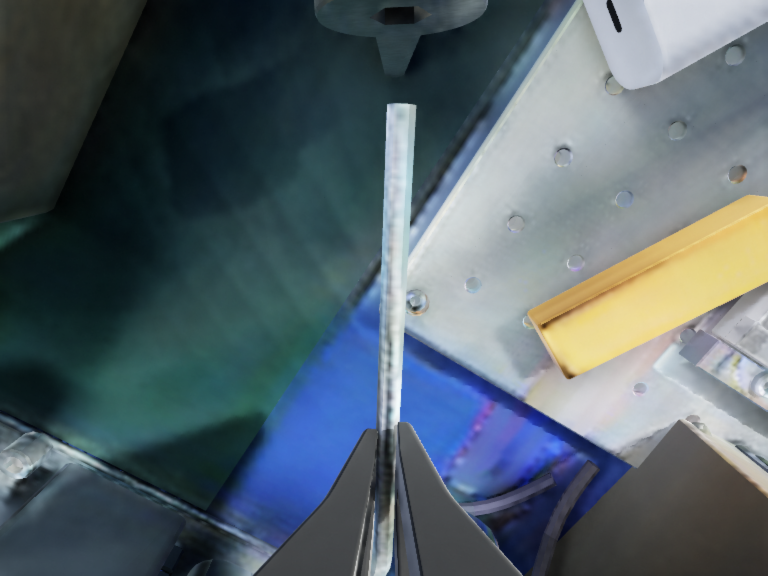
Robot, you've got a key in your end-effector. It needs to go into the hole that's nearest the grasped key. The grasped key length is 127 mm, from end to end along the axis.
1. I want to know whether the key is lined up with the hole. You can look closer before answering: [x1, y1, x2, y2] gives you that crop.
[200, 0, 540, 340]
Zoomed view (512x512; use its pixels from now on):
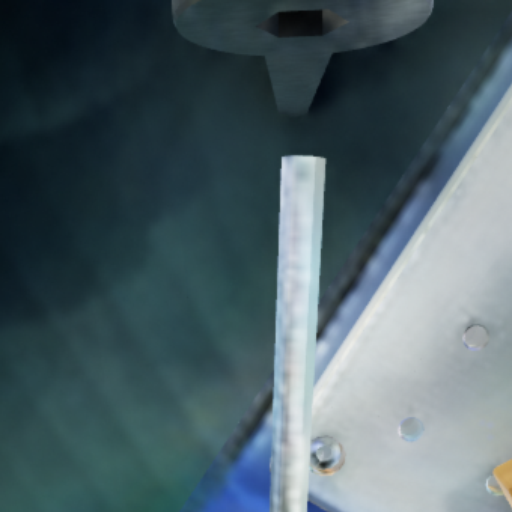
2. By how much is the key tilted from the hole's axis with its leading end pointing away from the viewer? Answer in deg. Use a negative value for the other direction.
-2
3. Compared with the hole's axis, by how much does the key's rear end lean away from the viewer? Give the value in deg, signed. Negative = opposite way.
2
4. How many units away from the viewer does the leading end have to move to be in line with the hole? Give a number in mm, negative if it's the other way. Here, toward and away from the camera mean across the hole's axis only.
0
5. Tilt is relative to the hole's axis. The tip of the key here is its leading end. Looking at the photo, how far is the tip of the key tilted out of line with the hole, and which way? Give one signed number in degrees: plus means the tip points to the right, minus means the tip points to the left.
4°
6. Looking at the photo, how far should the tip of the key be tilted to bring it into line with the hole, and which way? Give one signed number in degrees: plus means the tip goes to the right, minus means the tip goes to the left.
-4°
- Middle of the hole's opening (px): [302, 24]
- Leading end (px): [303, 157]
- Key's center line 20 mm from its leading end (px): [296, 314]
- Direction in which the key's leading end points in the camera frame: [0.04, -0.95, -0.32]
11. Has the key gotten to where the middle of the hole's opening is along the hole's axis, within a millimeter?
No
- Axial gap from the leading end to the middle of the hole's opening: 15 mm
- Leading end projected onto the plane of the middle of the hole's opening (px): [300, 25]
